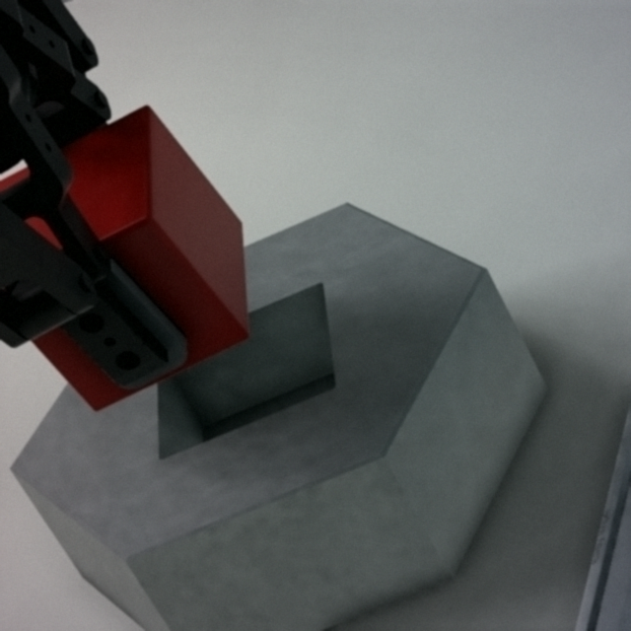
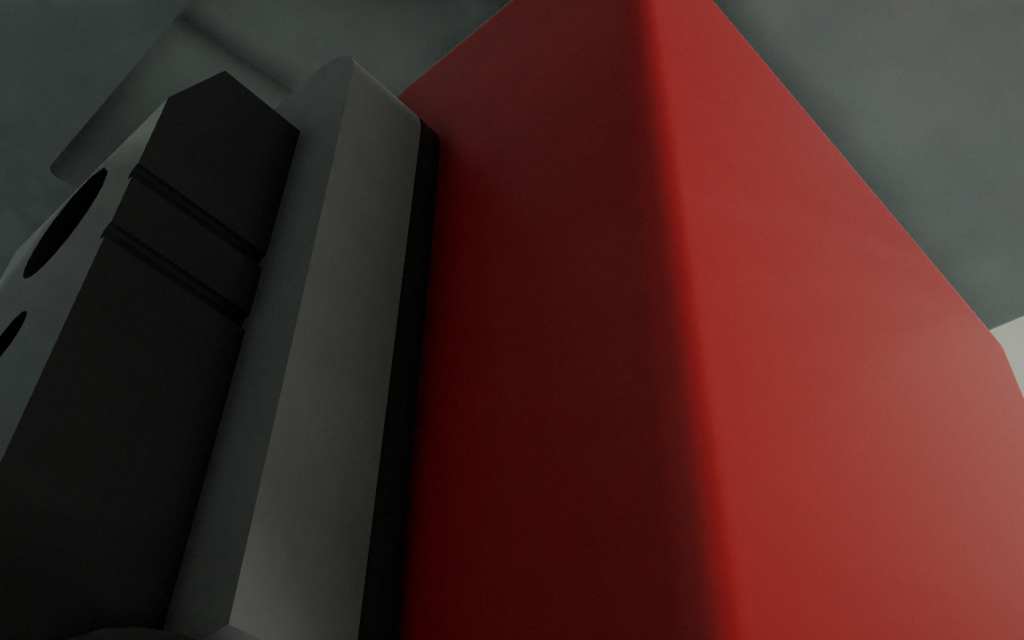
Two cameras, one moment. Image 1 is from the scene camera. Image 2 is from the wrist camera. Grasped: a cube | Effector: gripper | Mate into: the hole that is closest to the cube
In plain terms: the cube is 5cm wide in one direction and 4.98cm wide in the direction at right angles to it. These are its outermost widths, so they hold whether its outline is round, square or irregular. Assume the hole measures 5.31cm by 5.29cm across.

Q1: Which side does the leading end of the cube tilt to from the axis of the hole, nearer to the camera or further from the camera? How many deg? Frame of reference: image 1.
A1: Further, 5°
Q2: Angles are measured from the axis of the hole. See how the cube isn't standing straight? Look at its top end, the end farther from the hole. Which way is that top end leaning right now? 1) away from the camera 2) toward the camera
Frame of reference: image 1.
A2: 2
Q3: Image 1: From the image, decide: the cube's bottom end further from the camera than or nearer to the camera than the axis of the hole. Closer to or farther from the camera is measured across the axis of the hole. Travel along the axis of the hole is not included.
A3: Further
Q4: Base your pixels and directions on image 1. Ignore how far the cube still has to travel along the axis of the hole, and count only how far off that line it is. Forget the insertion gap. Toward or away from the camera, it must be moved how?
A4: Toward the camera
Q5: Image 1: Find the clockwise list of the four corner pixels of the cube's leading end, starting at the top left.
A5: [96, 296], [244, 222], [251, 339], [95, 415]
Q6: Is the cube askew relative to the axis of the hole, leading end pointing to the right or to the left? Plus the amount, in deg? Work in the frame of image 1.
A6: Right, 8°
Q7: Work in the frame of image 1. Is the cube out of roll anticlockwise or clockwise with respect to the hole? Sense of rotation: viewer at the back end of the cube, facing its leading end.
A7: Clockwise
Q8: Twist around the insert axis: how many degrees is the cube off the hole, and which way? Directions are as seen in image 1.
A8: 4°, clockwise
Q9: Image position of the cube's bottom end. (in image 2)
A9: [576, 321]
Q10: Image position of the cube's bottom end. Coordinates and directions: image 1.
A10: [170, 317]
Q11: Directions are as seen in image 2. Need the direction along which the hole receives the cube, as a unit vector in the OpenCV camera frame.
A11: [0.02, -0.81, 0.58]
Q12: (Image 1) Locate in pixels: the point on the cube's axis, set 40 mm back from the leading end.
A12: [90, 222]
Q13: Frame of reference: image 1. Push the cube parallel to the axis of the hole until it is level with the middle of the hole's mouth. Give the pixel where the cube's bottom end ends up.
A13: [202, 370]
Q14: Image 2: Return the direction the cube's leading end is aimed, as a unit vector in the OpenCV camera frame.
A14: [0.03, -0.71, 0.70]
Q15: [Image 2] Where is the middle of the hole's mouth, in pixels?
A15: [429, 171]
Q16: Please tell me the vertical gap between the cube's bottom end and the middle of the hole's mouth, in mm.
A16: 20.1 mm
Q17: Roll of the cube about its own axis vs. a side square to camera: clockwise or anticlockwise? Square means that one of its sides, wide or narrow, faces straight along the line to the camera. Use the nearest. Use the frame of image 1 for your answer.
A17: Clockwise
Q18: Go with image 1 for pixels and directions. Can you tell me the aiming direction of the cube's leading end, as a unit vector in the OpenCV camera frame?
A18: [0.50, 0.63, 0.59]
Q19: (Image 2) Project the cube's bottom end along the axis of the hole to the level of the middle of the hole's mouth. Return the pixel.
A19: [573, 145]
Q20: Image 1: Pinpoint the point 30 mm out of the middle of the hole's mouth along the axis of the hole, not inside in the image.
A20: [195, 287]
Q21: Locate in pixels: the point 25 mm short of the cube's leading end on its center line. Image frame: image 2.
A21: [582, 596]
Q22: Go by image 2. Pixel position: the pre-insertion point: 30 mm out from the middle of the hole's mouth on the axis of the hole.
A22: [403, 446]
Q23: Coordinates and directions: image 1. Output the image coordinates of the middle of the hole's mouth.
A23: [242, 369]
